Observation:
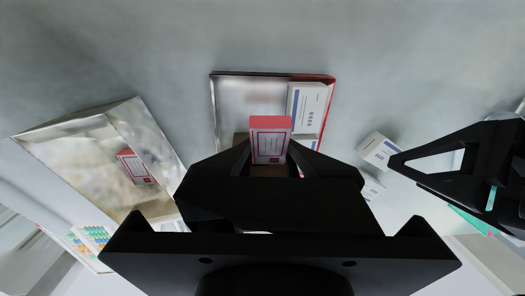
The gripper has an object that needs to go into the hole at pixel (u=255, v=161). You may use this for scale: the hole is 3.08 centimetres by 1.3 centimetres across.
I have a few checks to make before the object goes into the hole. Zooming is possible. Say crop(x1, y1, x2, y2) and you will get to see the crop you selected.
crop(220, 90, 320, 190)
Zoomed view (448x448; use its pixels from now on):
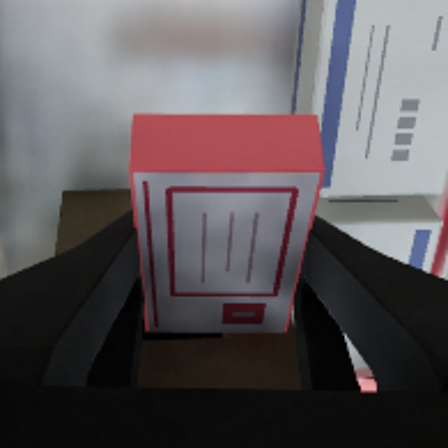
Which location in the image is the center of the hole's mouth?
(158, 321)
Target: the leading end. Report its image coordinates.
(215, 308)
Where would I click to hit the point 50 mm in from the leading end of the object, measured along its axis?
(225, 153)
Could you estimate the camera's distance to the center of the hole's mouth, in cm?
16.2 cm
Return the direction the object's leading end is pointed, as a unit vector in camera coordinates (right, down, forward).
[0.00, 0.55, 0.84]
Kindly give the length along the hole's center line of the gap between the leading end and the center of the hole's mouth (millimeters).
4 mm
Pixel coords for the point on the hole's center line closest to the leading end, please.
(158, 305)
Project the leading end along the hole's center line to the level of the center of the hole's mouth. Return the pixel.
(214, 323)
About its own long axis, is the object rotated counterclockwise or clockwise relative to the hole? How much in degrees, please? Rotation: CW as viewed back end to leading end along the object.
Clockwise, 5°
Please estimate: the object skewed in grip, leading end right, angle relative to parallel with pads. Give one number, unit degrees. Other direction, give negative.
0
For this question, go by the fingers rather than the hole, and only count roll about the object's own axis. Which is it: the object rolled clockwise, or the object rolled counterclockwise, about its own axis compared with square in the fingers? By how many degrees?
Counterclockwise, 1°
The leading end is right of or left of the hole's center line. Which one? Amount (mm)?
Right, 12 mm
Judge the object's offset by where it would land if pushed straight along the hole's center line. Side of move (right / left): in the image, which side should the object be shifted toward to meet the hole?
Left
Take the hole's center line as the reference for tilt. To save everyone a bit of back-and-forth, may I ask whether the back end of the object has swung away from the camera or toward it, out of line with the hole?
Toward
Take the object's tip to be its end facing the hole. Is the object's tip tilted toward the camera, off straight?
No.
